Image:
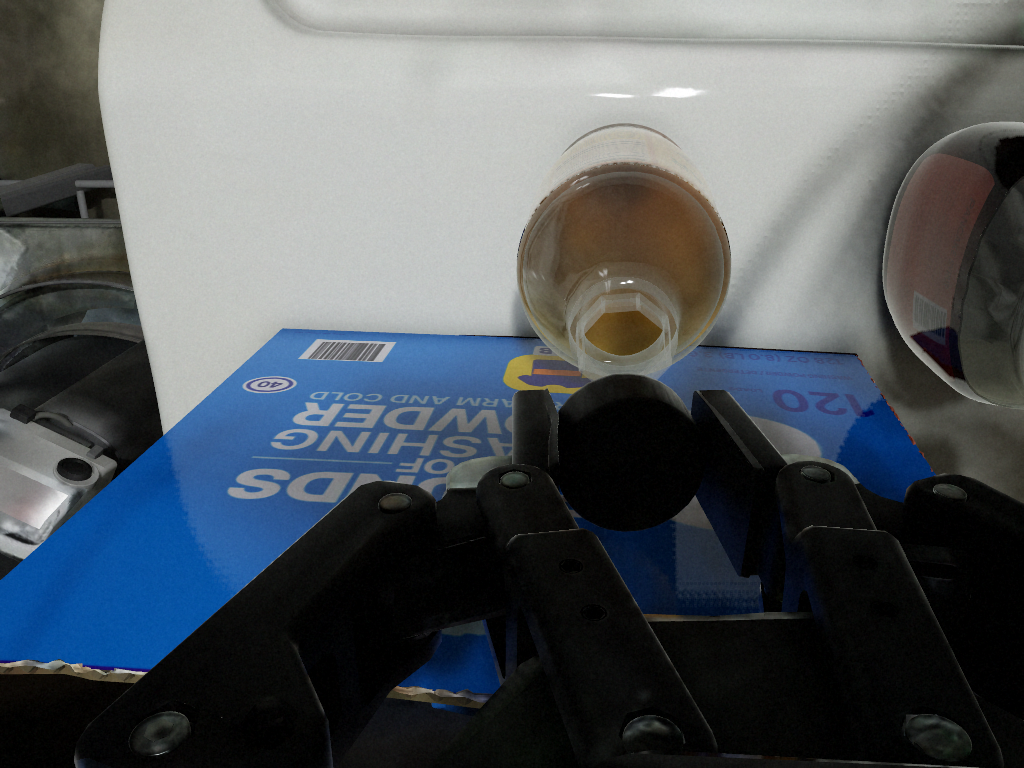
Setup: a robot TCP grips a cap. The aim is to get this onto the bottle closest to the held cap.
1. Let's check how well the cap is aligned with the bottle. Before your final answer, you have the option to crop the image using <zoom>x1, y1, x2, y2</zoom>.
<zoom>410, 190, 780, 560</zoom>
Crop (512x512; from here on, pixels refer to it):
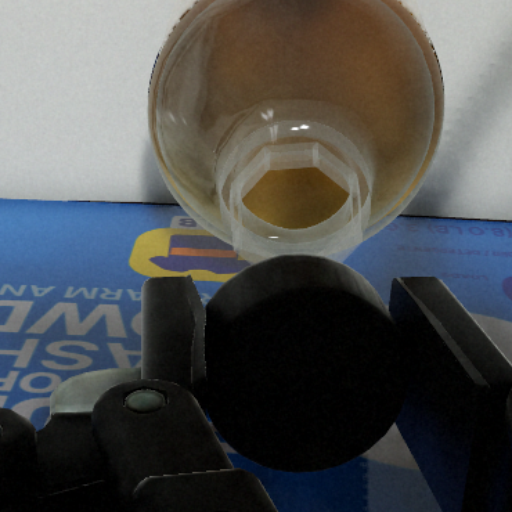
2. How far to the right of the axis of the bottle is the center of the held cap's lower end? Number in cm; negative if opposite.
-0.08
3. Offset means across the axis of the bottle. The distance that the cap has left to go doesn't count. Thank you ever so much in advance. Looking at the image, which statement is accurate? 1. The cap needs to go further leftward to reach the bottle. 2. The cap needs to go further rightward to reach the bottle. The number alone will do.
2
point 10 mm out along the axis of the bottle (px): x=296, y=244
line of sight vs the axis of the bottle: 22 degrees
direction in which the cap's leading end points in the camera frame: [-0.05, -0.36, 0.93]
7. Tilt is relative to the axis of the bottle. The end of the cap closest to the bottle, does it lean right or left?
It leans left.
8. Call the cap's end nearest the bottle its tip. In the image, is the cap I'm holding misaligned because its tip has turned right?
No
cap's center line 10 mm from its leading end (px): x=304, y=376
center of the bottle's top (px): x=296, y=222
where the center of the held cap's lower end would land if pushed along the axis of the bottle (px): x=292, y=250
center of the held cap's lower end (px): x=292, y=346
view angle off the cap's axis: 27 degrees
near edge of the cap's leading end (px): x=290, y=252
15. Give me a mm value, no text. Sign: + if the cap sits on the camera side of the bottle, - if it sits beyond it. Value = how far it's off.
-5.3
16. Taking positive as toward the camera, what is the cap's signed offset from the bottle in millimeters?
-5.3 mm
